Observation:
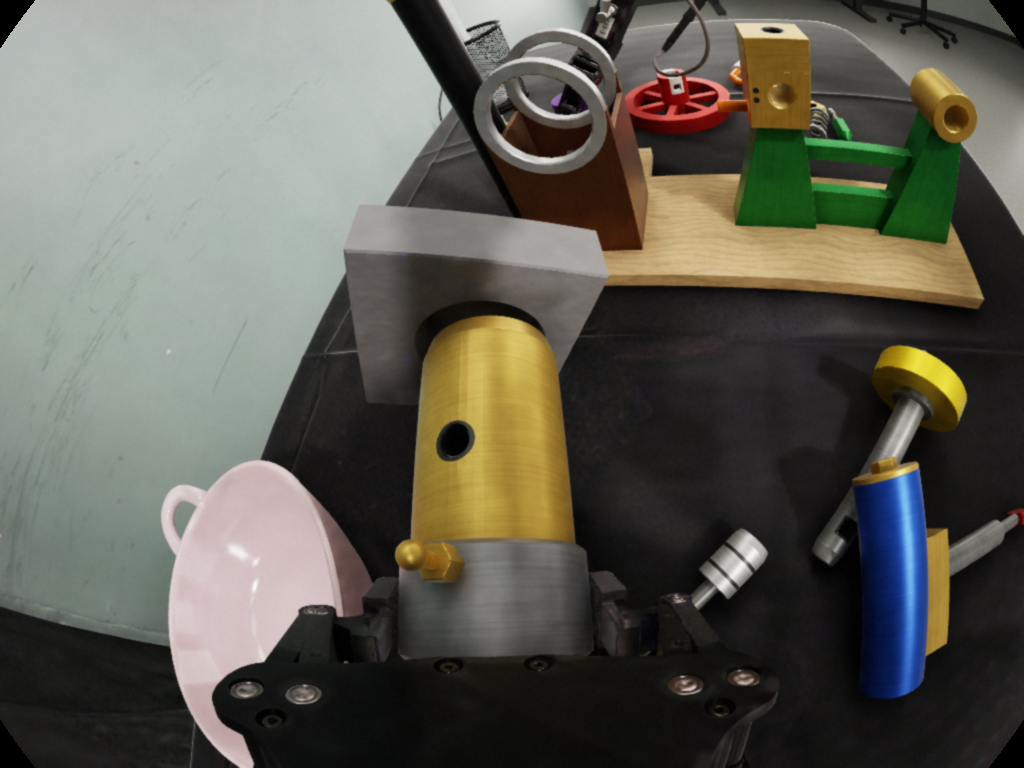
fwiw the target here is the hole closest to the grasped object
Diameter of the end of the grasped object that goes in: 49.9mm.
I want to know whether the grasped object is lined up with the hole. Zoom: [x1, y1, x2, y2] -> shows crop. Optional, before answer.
[110, 228, 650, 768]
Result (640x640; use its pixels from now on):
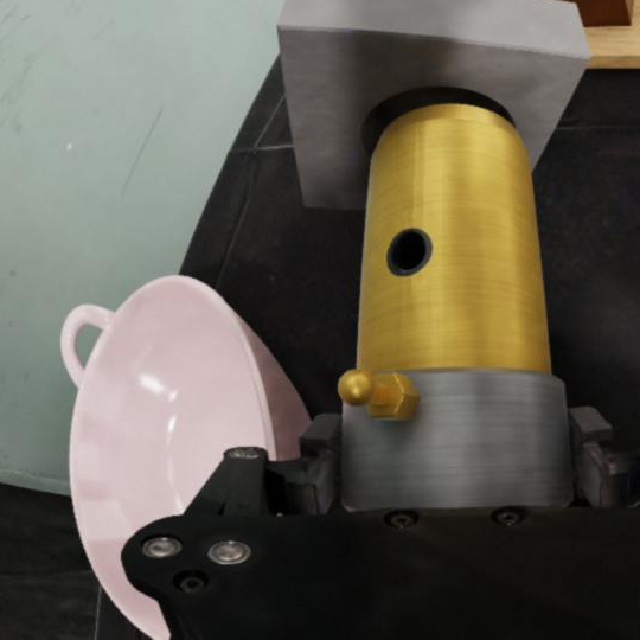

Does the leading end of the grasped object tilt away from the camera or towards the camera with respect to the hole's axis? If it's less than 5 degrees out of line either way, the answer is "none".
none

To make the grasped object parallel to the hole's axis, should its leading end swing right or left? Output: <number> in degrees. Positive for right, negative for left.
-1

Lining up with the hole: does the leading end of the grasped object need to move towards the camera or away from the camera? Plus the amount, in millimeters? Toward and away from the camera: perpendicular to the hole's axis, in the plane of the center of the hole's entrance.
5 mm away
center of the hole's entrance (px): (438, 139)
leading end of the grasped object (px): (450, 151)
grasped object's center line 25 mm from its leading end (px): (450, 219)
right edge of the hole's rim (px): (516, 138)
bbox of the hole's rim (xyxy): [360, 86, 516, 180]
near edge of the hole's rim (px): (437, 86)
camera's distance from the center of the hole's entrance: 17.1 cm
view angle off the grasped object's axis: 53 degrees
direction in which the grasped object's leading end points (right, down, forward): [-0.04, -0.84, 0.54]
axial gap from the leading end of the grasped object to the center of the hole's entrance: 9 mm
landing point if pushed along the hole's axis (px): (449, 129)
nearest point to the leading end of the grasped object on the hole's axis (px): (438, 160)
